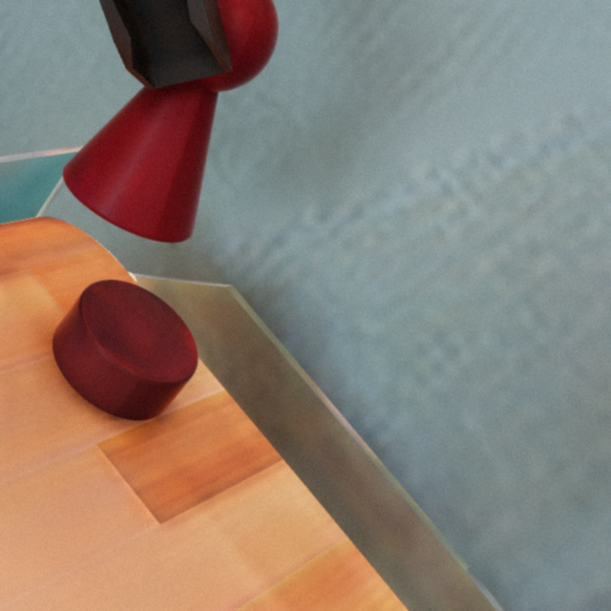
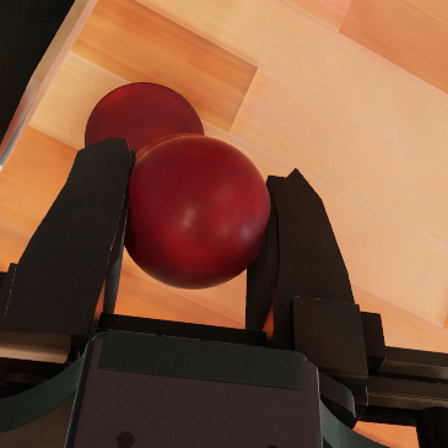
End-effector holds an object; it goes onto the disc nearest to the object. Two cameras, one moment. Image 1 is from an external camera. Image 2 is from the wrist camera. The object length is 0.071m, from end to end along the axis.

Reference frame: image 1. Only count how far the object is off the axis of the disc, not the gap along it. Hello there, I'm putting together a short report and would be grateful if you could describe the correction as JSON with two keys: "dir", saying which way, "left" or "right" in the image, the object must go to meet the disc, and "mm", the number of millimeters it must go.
{"dir": "right", "mm": 24.6}

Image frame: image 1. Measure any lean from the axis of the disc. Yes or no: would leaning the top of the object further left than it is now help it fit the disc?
no

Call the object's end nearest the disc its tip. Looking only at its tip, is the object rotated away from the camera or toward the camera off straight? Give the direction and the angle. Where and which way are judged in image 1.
Toward the camera, 10.0°

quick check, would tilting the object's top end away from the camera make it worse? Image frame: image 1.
yes
